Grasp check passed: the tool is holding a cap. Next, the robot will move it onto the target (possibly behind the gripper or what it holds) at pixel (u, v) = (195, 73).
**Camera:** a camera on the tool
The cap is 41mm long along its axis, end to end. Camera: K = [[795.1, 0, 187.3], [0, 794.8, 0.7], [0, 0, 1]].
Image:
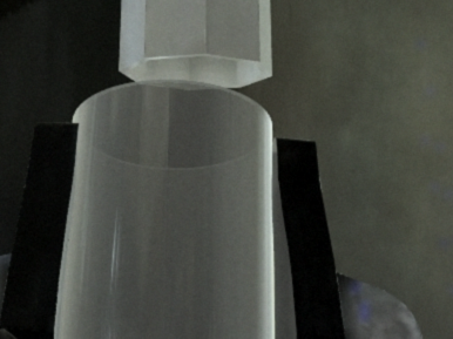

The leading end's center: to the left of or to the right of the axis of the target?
Left

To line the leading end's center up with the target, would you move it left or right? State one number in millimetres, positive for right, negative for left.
4.2

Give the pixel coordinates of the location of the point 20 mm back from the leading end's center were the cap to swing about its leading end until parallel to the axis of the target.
[170, 245]

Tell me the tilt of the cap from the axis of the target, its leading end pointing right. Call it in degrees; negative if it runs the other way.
1

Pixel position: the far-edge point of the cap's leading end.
[172, 170]

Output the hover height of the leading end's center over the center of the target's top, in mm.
12.7

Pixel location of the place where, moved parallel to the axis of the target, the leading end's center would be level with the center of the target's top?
[173, 61]

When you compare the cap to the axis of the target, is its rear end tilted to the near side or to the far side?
Near side

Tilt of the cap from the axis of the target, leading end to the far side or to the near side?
Far side

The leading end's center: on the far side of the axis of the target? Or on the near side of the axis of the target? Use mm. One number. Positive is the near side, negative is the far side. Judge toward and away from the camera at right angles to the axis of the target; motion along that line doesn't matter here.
9.5

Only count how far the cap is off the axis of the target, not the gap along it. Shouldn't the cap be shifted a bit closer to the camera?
No

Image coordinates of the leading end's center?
[172, 129]

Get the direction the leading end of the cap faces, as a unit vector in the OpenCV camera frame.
[0.02, -0.81, 0.58]
